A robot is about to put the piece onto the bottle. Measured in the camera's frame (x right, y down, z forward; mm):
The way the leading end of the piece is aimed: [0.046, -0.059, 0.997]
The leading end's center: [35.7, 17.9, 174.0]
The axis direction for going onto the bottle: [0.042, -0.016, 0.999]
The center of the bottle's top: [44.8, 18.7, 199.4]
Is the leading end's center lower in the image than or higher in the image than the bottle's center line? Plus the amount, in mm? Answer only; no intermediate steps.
1.3 mm higher

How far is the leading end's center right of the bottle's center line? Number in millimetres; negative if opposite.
-8.0

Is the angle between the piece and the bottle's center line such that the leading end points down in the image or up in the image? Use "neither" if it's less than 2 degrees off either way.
Up
